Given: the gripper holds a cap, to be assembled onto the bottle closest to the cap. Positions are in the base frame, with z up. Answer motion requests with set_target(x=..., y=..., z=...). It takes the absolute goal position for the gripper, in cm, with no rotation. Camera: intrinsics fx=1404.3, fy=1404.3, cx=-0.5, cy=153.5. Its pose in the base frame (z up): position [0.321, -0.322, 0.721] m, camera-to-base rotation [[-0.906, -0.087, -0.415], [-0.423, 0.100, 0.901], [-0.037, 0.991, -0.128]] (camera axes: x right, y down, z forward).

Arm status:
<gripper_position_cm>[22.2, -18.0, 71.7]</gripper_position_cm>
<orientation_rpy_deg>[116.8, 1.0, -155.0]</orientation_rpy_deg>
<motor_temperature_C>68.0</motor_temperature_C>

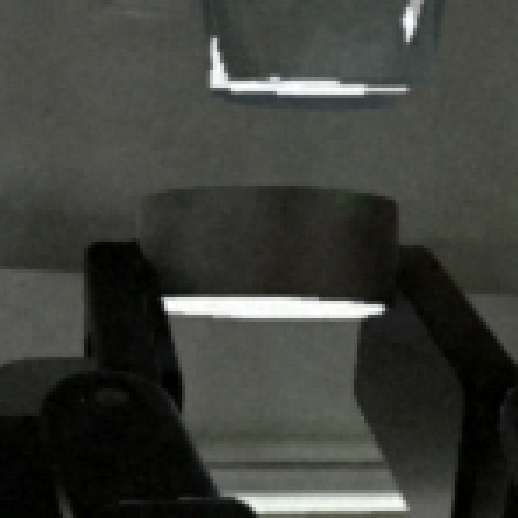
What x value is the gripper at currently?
22.2
